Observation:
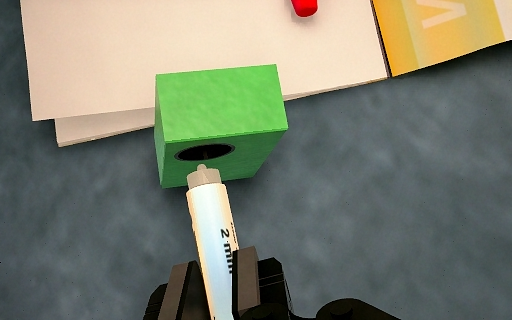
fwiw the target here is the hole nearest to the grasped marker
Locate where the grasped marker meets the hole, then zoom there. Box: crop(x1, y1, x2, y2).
crop(130, 100, 320, 290)
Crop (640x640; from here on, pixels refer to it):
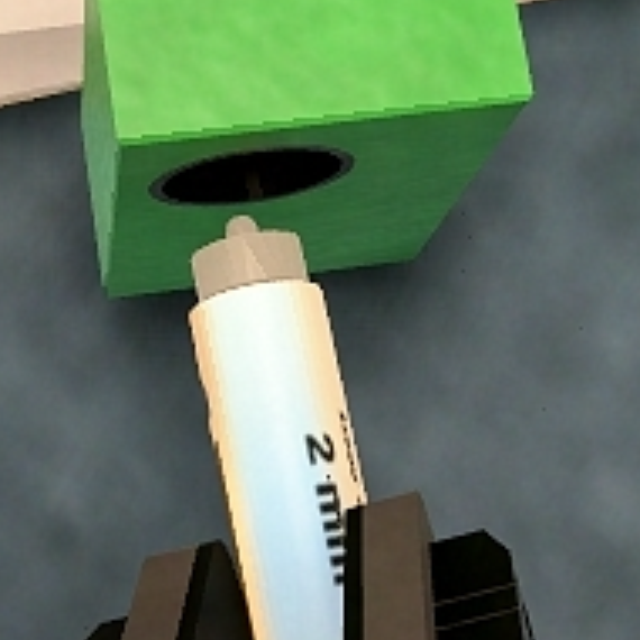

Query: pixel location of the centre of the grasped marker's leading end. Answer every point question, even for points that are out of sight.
(238, 216)

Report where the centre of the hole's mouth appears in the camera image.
(252, 177)

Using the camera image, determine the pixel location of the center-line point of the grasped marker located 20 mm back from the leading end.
(277, 410)

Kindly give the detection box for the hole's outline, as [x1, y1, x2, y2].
[161, 149, 342, 203]

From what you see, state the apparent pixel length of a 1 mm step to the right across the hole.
10.1

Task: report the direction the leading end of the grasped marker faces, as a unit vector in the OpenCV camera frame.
[-0.21, -0.93, 0.29]

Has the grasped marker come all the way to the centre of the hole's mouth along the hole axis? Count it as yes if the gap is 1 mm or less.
No

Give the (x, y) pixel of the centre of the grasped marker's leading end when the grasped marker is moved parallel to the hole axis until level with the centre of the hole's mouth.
(233, 180)

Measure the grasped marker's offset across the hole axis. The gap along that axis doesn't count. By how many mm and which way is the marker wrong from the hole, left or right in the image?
1.9 mm left

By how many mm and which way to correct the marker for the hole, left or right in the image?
1.9 mm right

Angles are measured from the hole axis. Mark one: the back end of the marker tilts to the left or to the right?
right

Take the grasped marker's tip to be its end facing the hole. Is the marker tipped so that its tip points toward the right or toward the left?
Its tip points toward the left.

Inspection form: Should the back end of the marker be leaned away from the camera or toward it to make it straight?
The back end should be leaned 4° away from the camera.

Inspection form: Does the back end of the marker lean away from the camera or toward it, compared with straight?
The back end leans 4° toward the camera.
